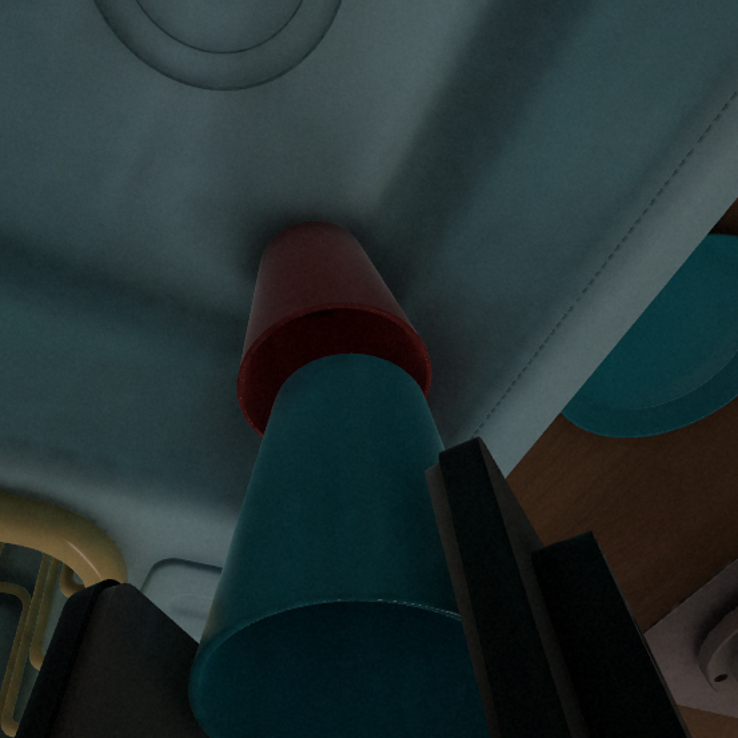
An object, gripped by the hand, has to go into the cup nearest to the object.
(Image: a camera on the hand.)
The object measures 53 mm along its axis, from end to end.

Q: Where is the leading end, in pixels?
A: (349, 417)
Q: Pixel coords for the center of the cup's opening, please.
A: (335, 387)
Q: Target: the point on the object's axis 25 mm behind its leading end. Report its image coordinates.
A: (353, 518)
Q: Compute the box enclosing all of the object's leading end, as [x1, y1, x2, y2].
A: [272, 352, 428, 474]
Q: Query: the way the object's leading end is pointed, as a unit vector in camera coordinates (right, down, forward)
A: [0.03, -0.47, 0.88]
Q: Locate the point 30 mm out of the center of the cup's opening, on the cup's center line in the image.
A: (357, 500)
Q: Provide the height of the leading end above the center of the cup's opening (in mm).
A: 9 mm
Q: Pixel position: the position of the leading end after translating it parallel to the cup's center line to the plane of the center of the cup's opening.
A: (343, 388)
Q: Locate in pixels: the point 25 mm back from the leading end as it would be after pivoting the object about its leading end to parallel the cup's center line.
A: (371, 521)
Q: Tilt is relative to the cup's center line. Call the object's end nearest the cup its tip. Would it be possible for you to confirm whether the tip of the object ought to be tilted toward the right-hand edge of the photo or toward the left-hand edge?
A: It ought to be tilted toward the left-hand edge.
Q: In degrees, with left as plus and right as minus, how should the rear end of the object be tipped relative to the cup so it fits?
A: -7°
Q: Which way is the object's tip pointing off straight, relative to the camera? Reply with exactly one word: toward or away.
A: away
